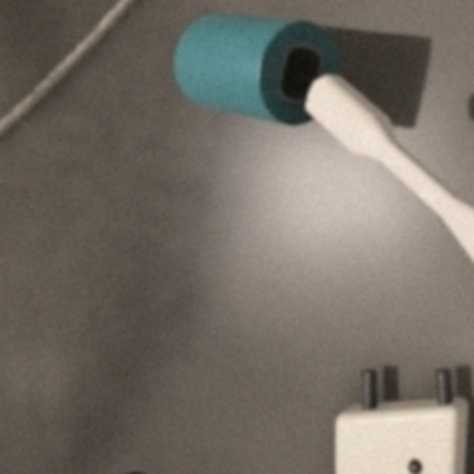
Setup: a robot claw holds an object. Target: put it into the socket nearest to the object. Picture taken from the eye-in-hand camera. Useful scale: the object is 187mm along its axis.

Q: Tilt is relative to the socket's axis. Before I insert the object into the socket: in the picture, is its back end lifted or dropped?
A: Dropped
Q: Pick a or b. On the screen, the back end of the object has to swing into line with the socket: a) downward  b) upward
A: b
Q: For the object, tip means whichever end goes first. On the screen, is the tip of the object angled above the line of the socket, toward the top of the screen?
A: Yes
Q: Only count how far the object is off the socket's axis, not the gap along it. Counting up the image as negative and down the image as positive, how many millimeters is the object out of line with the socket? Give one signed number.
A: +3.1 mm
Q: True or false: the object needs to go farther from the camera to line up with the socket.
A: True
